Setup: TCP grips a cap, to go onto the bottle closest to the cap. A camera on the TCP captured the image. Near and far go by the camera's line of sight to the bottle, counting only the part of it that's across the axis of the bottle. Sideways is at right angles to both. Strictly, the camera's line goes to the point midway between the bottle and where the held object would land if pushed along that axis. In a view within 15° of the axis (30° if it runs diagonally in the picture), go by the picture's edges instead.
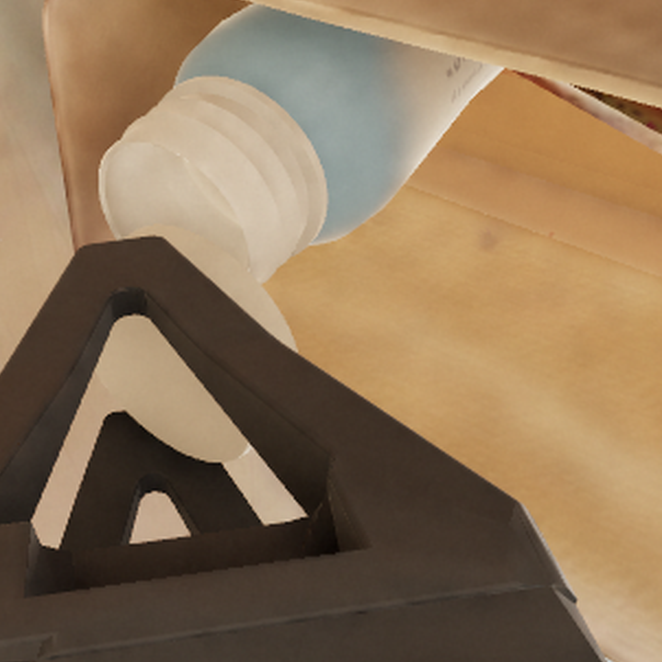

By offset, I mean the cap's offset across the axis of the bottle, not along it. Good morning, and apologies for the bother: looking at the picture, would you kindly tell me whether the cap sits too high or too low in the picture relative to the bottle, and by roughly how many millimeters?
Too low, by 16 mm

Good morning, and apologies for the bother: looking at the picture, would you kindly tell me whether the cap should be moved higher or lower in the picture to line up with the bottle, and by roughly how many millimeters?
Higher, by 16 mm

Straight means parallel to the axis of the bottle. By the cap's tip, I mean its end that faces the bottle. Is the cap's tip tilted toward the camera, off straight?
Yes.

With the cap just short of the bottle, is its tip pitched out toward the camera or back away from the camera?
Out toward the camera

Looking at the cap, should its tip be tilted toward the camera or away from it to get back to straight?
away
